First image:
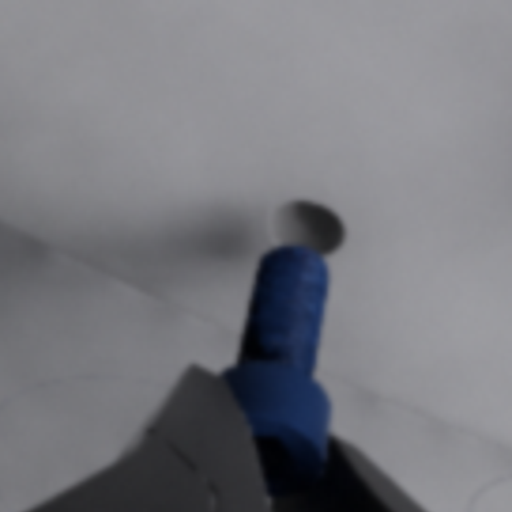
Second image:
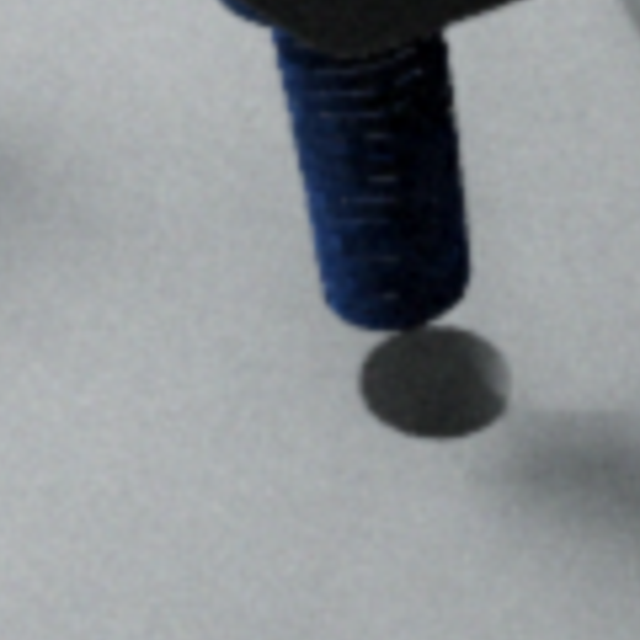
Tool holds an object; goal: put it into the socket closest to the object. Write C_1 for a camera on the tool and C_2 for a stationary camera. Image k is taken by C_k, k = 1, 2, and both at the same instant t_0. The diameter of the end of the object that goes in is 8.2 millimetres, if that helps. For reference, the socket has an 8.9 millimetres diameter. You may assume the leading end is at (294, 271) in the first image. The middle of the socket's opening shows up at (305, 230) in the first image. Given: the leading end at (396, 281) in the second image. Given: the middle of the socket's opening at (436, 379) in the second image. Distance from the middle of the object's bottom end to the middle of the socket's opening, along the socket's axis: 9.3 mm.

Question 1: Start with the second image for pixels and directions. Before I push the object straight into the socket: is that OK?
Not yet. Swing the object's back end 4° to the right, pivoting on its leading end. Move the object 2.1 mm to the right and 1.3 mm away from the viewer. Then guide it straight in.
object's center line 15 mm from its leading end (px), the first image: (276, 366)
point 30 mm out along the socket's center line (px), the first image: (258, 426)
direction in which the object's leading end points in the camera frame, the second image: [0.19, 0.76, 0.62]
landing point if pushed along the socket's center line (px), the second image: (401, 395)
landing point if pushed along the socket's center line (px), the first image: (307, 215)

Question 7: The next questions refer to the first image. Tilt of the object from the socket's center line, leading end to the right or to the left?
left
